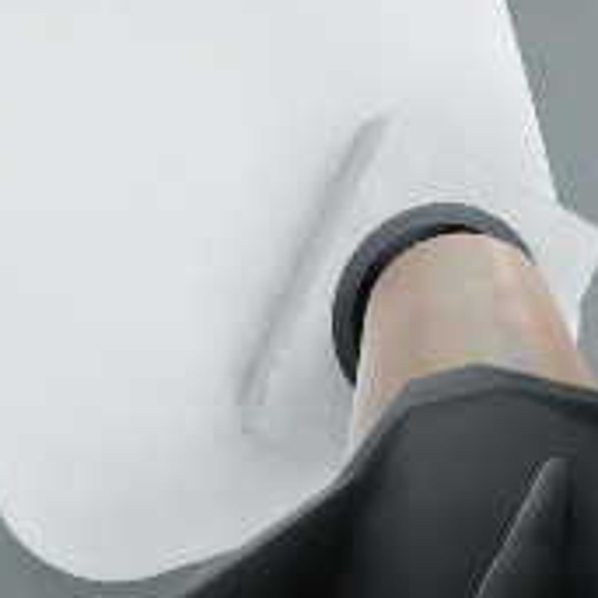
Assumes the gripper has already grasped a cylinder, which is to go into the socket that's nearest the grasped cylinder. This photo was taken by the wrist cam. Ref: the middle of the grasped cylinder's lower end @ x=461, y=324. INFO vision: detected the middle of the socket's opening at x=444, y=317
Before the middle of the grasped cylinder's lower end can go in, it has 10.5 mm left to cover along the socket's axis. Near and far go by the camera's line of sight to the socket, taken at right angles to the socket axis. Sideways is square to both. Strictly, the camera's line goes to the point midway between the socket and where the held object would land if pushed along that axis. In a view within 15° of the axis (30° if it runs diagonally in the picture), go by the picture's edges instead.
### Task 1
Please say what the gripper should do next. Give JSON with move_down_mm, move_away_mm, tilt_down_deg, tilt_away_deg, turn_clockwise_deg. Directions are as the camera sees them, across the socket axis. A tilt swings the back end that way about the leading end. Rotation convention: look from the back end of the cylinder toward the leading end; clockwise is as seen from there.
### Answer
{"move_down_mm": 0.5, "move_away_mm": -0.1, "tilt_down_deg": -20, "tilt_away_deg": 8, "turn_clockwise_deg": 0}

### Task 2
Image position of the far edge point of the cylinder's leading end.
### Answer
x=536, y=369

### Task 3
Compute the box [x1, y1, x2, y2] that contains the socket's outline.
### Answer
[352, 223, 528, 407]

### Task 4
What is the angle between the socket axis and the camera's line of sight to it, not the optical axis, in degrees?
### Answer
22.7°

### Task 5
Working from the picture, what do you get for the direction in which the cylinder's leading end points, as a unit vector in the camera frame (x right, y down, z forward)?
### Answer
[0.07, -0.38, 0.92]

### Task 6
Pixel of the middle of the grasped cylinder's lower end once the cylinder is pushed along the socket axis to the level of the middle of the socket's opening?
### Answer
x=445, y=315

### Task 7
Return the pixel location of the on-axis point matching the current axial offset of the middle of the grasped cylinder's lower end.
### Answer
x=459, y=326

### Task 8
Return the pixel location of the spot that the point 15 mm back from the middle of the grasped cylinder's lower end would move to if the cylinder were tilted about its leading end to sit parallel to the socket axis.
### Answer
x=486, y=337

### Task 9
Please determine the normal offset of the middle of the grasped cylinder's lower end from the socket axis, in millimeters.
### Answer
1 mm
